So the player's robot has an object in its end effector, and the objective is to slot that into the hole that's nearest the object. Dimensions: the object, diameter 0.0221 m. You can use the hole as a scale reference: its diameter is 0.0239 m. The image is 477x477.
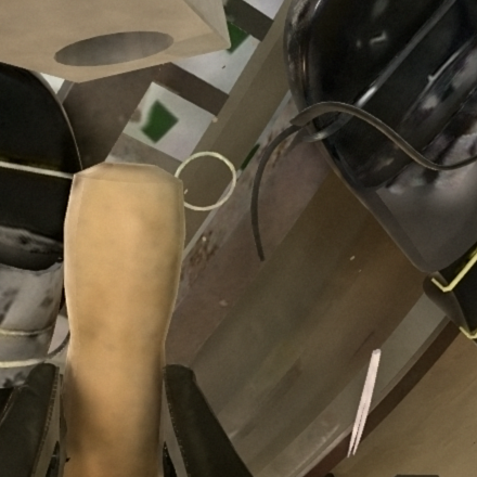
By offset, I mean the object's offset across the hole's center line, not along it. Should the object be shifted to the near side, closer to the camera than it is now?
No
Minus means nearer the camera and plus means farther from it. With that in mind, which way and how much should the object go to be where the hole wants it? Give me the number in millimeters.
+4 mm
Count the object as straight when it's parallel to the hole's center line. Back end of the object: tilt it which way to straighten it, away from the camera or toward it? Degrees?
Toward the camera, 5°
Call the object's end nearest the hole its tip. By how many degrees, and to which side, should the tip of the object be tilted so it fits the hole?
12° to the left
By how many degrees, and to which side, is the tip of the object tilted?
12° to the right
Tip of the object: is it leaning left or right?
Right.
